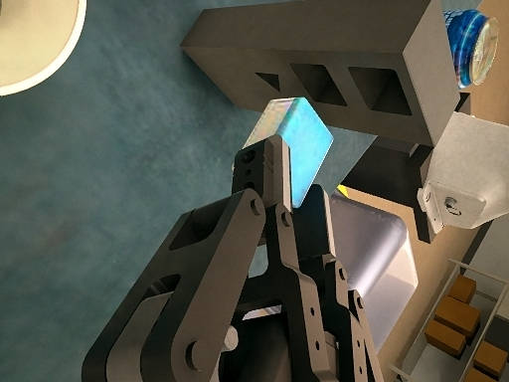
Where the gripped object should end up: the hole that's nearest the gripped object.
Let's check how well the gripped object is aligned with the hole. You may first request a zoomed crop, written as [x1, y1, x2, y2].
[260, 10, 400, 150]
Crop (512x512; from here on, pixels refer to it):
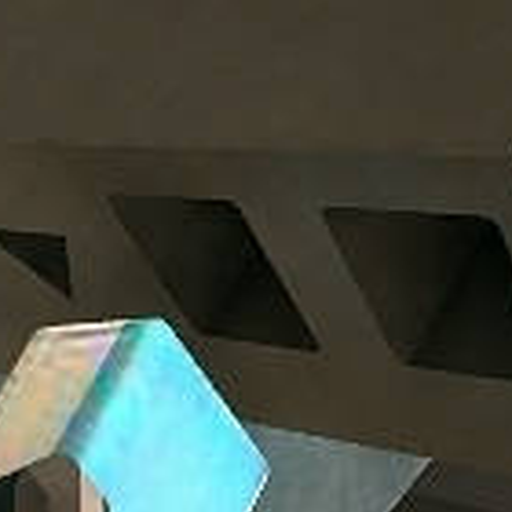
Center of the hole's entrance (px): (214, 274)
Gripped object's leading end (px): (158, 395)
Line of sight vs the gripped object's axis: 60.1°
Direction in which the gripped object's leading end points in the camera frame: [0.46, -0.84, 0.28]
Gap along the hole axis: 21.4 mm
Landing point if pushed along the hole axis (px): (232, 268)
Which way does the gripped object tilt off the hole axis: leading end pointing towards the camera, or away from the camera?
Away
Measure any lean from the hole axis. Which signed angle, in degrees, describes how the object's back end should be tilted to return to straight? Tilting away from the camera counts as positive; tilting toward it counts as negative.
+8.1°
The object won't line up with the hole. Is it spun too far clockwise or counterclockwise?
It's spun 6.8° too far counterclockwise.
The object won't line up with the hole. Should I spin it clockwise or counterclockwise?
Spin it 6.8° clockwise.
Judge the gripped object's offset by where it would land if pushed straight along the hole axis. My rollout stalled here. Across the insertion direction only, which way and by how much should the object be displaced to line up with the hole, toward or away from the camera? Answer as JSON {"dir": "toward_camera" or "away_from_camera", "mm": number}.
{"dir": "away_from_camera", "mm": 4.2}
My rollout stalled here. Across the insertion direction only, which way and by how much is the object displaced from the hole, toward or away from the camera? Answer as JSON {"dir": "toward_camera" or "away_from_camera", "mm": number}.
{"dir": "toward_camera", "mm": 4.2}
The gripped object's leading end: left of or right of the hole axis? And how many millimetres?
Right, 1.7 mm
